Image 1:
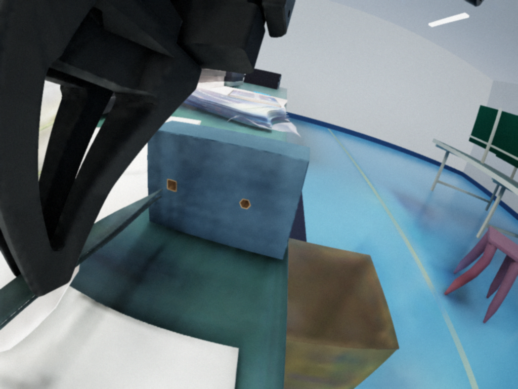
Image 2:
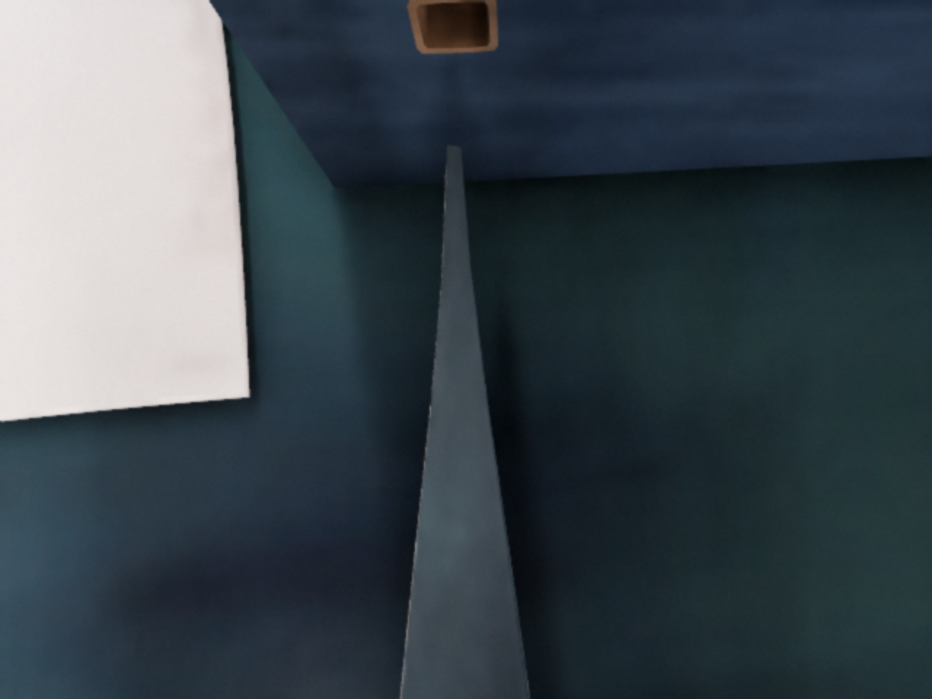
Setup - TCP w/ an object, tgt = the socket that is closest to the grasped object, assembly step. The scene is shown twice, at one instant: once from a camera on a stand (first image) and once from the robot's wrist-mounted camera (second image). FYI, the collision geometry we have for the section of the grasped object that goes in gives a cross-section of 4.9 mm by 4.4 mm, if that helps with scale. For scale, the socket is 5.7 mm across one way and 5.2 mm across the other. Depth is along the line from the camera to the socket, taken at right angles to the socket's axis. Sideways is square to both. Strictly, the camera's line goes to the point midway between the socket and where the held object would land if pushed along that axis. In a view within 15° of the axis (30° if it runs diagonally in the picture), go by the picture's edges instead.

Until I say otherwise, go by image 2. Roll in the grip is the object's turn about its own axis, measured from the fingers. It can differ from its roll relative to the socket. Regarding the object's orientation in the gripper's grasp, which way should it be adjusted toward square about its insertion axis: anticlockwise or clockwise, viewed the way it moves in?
Anticlockwise
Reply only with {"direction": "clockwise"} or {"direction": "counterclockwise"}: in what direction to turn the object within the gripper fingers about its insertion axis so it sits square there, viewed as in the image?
{"direction": "counterclockwise"}
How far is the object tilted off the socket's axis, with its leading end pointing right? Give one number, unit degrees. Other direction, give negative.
0
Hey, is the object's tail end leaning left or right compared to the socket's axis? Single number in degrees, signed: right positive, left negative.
0
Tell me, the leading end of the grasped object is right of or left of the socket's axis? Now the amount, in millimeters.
Left, 0.4 mm
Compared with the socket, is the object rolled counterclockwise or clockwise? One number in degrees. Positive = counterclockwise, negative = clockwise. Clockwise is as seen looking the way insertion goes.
-7
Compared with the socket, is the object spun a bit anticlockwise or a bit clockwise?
clockwise
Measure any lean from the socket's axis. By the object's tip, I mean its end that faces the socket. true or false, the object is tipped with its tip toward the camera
false
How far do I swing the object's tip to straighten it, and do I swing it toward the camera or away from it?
5°, toward the camera
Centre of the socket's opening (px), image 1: (171, 185)
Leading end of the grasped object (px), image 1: (161, 193)
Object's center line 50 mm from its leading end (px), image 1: (97, 235)
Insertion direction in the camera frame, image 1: [0.20, -0.41, 0.89]
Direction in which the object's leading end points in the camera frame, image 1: [0.19, -0.32, 0.93]
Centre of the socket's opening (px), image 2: (454, 26)
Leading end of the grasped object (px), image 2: (453, 162)
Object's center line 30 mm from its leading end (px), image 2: (460, 593)
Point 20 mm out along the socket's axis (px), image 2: (462, 284)
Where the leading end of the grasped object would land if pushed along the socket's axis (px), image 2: (449, 28)
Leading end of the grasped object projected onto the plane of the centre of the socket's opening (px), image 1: (171, 185)
